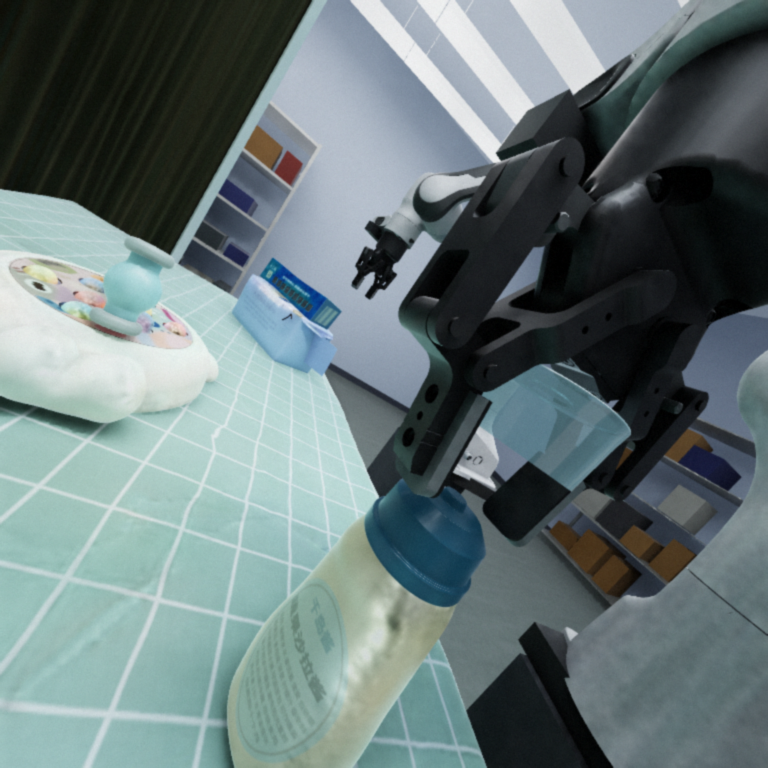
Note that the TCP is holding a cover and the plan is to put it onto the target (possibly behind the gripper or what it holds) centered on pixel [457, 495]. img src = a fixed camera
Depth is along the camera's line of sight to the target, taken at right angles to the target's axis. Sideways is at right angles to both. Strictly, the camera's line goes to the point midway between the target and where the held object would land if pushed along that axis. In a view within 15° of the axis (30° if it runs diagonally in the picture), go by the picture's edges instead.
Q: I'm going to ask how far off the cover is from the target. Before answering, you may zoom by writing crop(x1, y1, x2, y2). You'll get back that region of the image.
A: crop(420, 350, 620, 550)
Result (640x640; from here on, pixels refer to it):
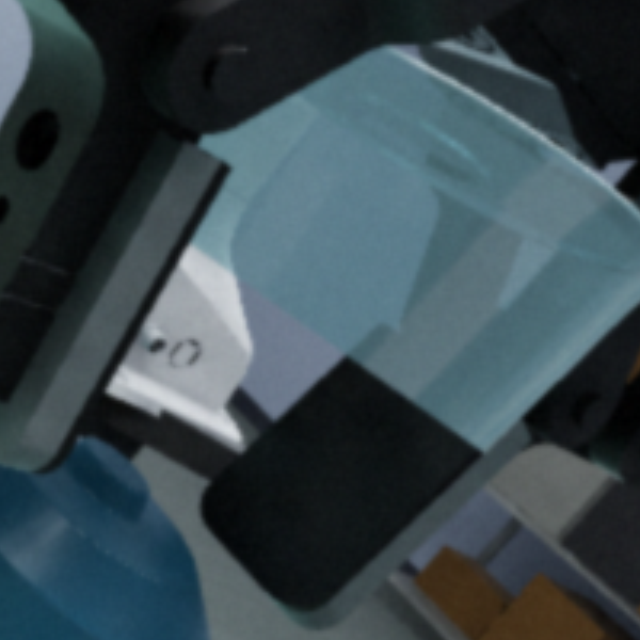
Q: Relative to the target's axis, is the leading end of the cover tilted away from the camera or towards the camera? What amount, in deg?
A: 5 degrees towards
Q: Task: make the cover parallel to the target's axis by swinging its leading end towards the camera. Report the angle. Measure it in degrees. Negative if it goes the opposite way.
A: -5
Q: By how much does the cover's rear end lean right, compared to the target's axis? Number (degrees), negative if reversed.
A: -2
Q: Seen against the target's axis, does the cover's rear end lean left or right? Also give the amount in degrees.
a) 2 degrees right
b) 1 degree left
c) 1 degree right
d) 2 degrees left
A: d
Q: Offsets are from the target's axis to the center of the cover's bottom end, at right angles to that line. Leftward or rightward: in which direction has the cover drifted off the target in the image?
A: Rightward
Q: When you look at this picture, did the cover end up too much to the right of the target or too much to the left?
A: right
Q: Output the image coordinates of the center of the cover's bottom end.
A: (286,313)
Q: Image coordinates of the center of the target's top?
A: (119,464)
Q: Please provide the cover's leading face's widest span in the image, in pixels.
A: 454
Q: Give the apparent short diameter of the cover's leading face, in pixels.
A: 1
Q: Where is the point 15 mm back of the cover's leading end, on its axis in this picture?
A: (365,208)
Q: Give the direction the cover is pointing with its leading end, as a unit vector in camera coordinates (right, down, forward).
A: [-0.58, 0.81, 0.06]
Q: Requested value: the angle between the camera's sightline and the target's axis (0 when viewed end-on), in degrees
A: 74
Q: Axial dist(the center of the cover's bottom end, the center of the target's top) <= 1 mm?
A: No
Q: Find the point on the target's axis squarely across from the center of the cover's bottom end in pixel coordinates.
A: (261,290)
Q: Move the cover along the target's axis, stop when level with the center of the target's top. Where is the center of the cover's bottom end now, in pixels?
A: (139,493)
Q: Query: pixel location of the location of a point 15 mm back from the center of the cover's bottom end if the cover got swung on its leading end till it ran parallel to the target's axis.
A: (370,211)
